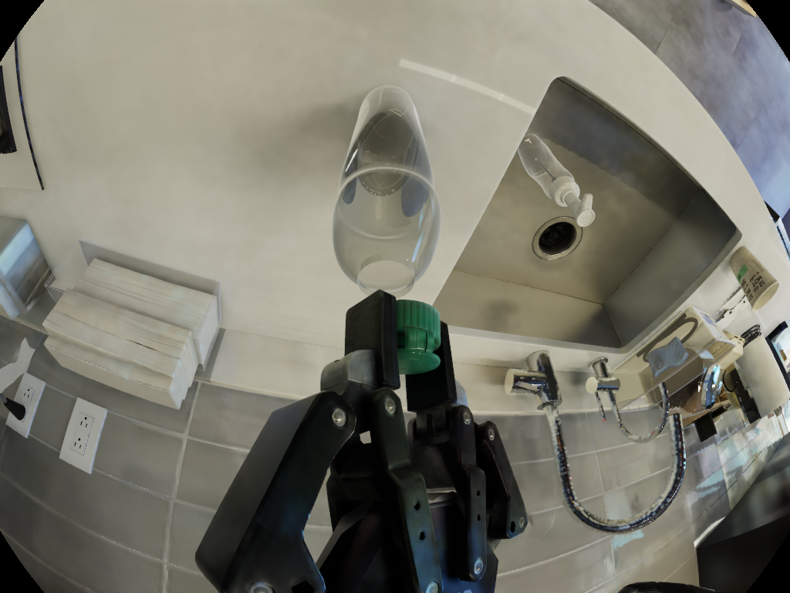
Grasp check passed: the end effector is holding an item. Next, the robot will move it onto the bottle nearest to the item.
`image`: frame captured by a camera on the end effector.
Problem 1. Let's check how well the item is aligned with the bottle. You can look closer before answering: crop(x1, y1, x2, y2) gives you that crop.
crop(330, 210, 540, 420)
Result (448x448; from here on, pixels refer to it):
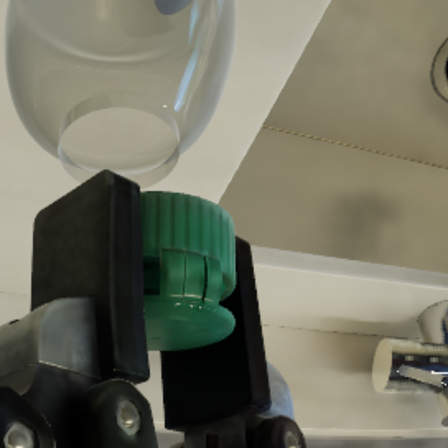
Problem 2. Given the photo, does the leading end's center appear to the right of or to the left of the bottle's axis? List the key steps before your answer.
Leading end at (157, 228), bottle at (119, 136)
Gap along the axis ≈ 14.1 mm
Pushed straight on, it lands at (154, 173)
Its miss has a component of 34.3 px to the right
Scale that way ≈ 4.99 px/mm
Offset = 34.3 / 4.99 = 6.9 mm
=> Right
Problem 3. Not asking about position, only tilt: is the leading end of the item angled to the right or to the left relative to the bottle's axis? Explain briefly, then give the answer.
Leading end at (157, 228)
20 mm back along its center line: (155, 327)
If it were straight, that would be at (161, 318)
The difference has a component of 5.6 px to the left
At about 5.62 px/mm, that's 5.6 / 5.62 = 1.0 mm
Its rear end leans asin(1.0 / 20) = 3° that way, so its leading end points to the right
=> Right
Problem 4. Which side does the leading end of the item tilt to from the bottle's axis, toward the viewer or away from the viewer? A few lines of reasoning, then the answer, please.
Leading end at (157, 228)
20 mm back along its center line: (155, 327)
If it were straight, that would be at (161, 318)
The difference has a component of 10.9 px away from the viewer
At about 2.76 px/mm, that's 10.9 / 2.76 = 3.9 mm
Its rear end leans asin(3.9 / 20) = 11° that way, so its leading end points toward the viewer
=> Toward
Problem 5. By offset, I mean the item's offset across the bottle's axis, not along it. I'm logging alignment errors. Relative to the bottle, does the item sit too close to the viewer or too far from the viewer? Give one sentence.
It sits too far from the viewer.
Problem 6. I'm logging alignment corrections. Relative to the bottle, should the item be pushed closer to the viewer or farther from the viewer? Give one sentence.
It should be pushed closer to the viewer.
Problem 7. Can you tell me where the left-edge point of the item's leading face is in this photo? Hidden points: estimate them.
(80, 226)
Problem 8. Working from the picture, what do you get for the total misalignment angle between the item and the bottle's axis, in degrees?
12°
